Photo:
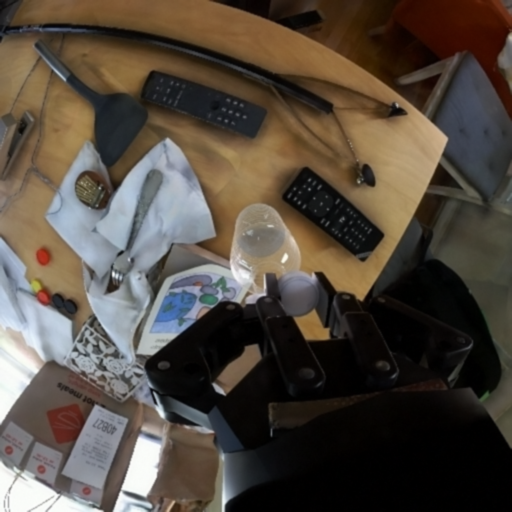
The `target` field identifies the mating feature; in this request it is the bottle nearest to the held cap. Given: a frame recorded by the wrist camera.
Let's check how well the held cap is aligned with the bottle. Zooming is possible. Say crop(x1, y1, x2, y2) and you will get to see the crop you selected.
crop(200, 200, 340, 340)
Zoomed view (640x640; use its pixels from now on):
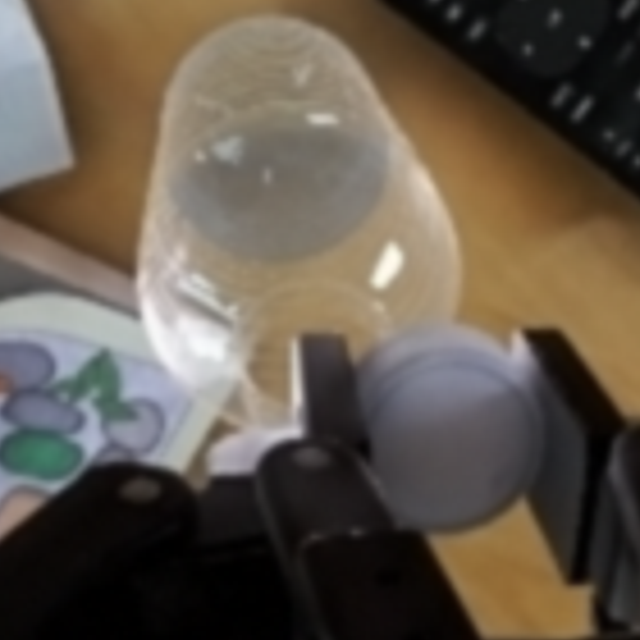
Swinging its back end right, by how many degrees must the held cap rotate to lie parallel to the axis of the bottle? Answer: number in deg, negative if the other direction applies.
-2
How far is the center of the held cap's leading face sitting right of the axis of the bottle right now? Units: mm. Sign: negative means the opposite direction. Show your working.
Leading end at (433, 418), bottle at (313, 359)
Gap along the axis ≈ 27.7 mm
Pushed straight on, it lands at (404, 340)
Its miss has a component of 93.2 px right
Scale that way ≈ 6.15 px/mm
Offset = 93.2 / 6.15 = 15.2 mm
Answer: 15.2
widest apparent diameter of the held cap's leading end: 199 px
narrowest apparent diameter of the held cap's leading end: 183 px
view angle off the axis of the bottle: 25°
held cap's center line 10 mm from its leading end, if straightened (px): (445, 452)
